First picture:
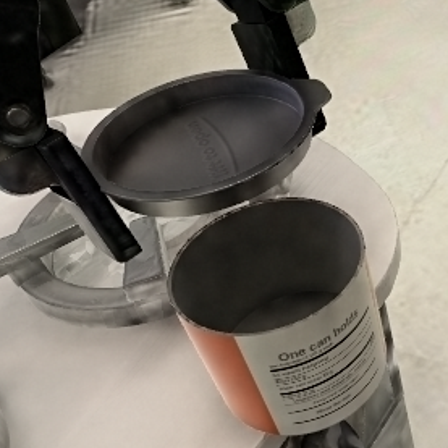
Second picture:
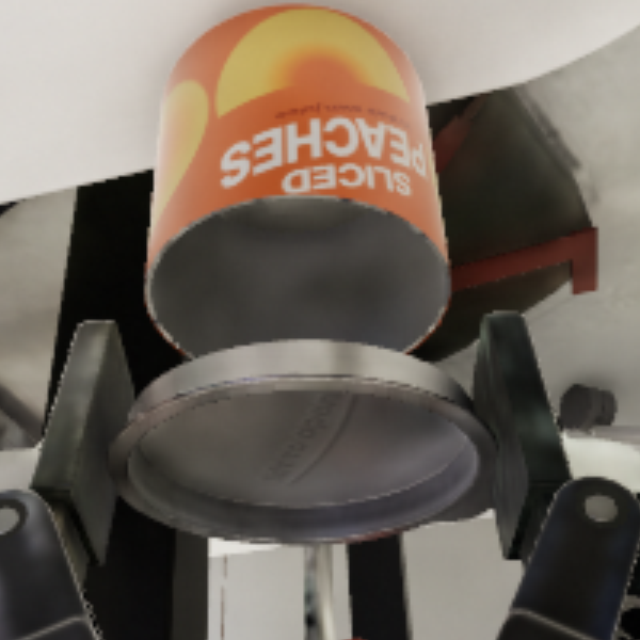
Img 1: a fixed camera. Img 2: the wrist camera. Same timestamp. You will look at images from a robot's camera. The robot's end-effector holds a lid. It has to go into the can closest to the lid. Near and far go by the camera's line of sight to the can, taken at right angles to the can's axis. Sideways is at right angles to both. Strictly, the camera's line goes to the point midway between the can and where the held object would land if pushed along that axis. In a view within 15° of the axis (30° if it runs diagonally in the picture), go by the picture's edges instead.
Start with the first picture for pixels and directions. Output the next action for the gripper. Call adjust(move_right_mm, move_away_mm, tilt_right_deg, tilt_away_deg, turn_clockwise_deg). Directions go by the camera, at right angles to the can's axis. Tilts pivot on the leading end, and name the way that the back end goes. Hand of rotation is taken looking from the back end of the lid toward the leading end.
adjust(4.3, -10.0, 0, 1, 0)
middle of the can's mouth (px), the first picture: (267, 260)
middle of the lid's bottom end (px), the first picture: (209, 150)
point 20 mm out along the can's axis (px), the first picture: (249, 212)
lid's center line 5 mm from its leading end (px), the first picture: (203, 135)
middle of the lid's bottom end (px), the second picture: (302, 437)
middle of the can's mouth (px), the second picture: (298, 302)
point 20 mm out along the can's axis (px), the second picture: (300, 382)
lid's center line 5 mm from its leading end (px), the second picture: (302, 463)
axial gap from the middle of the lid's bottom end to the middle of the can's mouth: 38.1 mm
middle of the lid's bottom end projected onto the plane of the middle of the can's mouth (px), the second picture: (298, 268)
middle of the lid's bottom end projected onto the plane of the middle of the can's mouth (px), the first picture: (247, 246)
